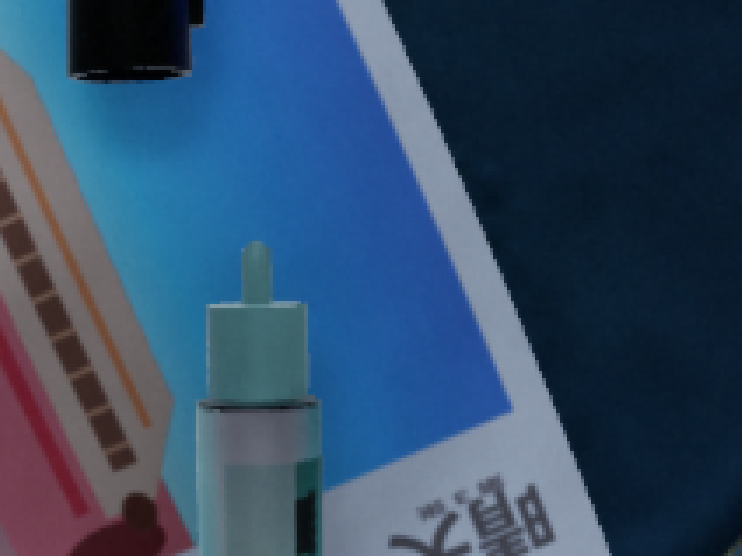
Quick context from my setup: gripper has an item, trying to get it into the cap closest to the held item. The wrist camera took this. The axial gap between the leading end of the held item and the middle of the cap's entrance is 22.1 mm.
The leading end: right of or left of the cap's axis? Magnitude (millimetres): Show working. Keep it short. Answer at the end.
Leading end at (256, 241), cap at (130, 75)
Gap along the axis ≈ 22.1 mm
Pushed straight in, it lands at (250, 64)
Its miss has a component of 120.3 px right
Scale that way ≈ 7.95 px/mm
Offset = 120.3 / 7.95 = 15.1 mm
Answer: right, 15.1 mm

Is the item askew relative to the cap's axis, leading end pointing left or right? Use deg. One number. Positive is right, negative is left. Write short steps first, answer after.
Leading end at (256, 241)
30 mm back along its center line: (260, 479)
If it were straight, that would be at (264, 477)
The difference has a component of 4.8 px left
At about 7.85 px/mm, that's 4.8 / 7.85 = 0.6 mm
Its back end leans asin(0.6 / 30) = 1° that way, so its leading end points right
Answer: 1

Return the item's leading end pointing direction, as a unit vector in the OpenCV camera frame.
[-0.01, -0.98, -0.18]
